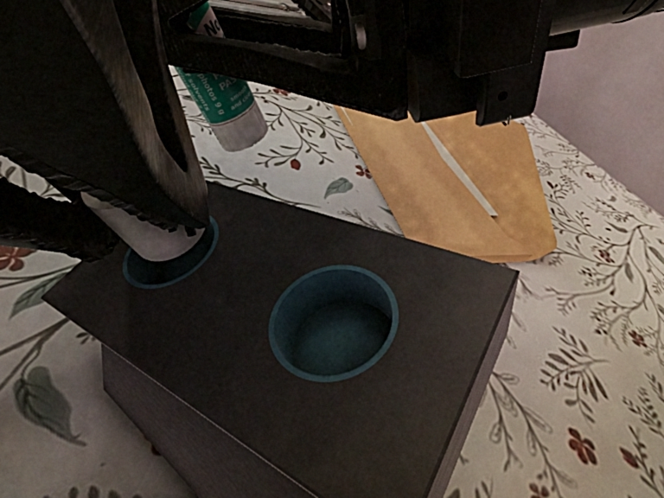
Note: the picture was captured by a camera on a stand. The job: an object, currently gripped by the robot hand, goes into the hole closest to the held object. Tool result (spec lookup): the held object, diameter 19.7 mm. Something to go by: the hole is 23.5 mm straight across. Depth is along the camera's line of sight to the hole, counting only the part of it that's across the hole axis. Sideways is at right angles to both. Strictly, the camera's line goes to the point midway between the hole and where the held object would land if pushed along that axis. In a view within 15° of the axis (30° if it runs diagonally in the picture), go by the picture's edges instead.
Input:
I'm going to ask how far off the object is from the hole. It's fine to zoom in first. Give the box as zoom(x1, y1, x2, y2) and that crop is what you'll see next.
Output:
zoom(110, 160, 280, 330)
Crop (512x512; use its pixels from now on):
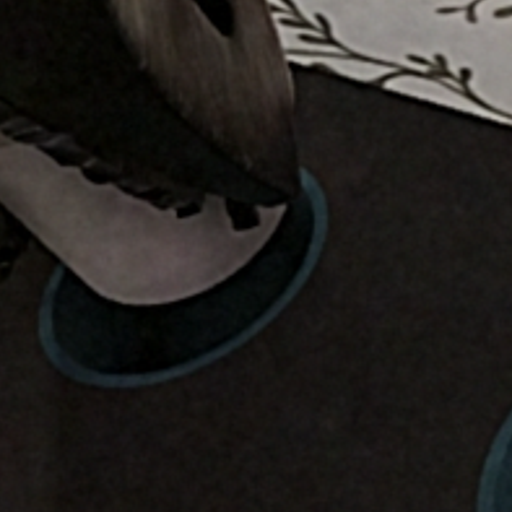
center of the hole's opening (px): (183, 261)
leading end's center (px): (183, 208)
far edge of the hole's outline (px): (135, 197)
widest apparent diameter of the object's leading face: 239 px
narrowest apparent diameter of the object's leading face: 157 px
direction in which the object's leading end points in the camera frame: [0.19, 0.55, 0.82]
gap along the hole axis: 1.9 mm
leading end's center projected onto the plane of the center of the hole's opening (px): (194, 222)

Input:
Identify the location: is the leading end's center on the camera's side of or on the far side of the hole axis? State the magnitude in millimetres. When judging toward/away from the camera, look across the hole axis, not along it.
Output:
far side, 3.6 mm

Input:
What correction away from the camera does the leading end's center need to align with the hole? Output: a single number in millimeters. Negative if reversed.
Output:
-3.6

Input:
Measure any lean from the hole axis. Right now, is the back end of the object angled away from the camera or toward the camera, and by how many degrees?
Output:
Toward the camera, 7 degrees

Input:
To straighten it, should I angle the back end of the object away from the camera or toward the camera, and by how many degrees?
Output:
Away from the camera, 7 degrees

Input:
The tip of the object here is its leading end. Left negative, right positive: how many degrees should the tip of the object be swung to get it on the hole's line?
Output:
-3°

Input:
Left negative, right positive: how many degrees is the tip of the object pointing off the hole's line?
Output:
3°
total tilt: 7°
